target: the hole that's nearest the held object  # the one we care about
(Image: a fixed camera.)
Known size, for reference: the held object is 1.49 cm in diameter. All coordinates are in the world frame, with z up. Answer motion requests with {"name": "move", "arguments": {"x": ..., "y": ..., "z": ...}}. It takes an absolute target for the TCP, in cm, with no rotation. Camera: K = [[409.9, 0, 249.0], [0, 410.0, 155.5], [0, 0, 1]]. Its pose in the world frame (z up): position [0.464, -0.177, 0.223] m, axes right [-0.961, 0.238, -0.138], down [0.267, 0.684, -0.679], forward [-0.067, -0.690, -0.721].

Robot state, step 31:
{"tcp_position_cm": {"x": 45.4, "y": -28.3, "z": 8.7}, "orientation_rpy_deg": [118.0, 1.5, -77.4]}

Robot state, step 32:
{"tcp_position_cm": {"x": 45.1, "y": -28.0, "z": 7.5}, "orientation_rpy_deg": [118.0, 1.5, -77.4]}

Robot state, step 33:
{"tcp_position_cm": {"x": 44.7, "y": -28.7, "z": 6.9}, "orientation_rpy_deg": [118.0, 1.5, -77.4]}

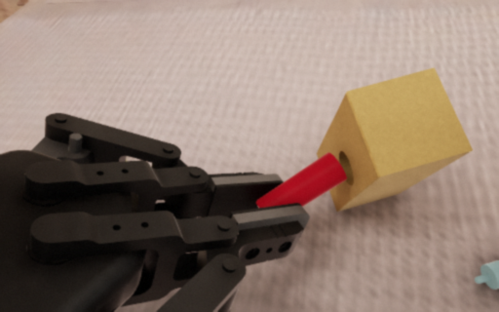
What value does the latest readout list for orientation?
[118.0, 1.5, -77.4]
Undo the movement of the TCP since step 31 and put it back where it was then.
{"name": "move", "arguments": {"x": 45.4, "y": -28.3, "z": 8.7}}
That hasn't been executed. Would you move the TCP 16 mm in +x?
{"name": "move", "arguments": {"x": 46.3, "y": -28.7, "z": 6.9}}
